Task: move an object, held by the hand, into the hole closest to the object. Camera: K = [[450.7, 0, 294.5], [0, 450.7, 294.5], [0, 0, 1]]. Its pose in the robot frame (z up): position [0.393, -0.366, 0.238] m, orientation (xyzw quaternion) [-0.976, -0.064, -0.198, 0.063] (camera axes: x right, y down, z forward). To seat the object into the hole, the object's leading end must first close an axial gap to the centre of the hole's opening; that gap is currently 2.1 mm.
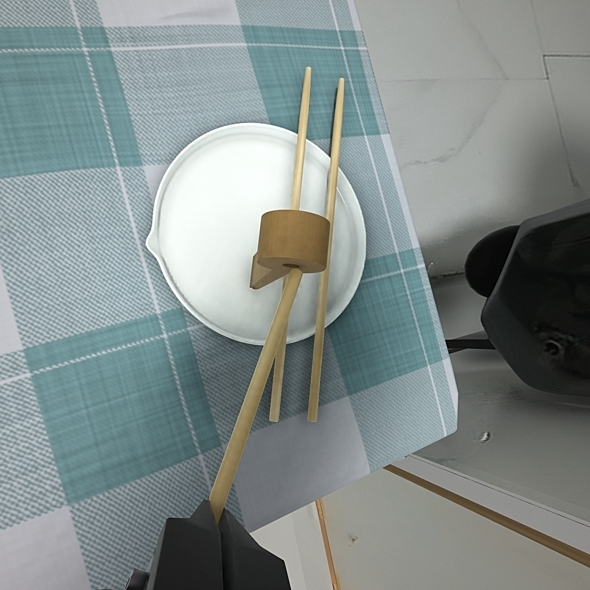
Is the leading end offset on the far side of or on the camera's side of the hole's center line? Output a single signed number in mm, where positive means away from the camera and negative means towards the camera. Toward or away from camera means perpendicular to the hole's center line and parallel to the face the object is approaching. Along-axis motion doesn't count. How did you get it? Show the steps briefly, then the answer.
Leading end at (297,271), hole at (291,265)
Gap along the axis ≈ 2.1 mm
Pushed straight in, it lands at (297,266)
Its miss has a component of 0.0 px away from the camera
Scale that way ≈ 0.54 px/mm
Offset = 0.0 / 0.54 = 0.0 mm
Answer: 0.0
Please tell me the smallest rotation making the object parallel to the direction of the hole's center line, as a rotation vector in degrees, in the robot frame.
[17, 0, 19]
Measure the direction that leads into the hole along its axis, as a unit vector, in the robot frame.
[0.00, 1.00, 0.00]
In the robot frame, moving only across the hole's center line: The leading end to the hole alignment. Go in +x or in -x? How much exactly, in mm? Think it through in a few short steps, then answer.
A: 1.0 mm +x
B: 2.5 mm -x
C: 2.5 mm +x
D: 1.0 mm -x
Move right ≈ -2.6 mm, along [0.93, 0.00, 0.38]
Move away from the camera ≈ -0.1 mm, along [0.38, 0.00, -0.93]
x: -2.6 × 0.93 + -0.1 × 0.38 = -2.5 mm
Answer: B
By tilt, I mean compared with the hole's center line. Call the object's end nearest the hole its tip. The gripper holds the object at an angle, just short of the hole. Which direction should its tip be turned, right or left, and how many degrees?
Left, 11 degrees
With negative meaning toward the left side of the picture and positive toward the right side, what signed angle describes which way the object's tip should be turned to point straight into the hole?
-11°
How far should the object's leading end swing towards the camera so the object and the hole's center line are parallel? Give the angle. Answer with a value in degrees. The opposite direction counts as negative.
23
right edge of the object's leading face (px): (303,273)
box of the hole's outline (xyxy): [282, 263, 299, 267]
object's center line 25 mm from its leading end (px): (278,325)
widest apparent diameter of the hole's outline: 18 px
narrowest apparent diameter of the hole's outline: 4 px
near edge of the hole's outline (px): (291,263)
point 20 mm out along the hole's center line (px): (285,316)
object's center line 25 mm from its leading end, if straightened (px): (290,335)
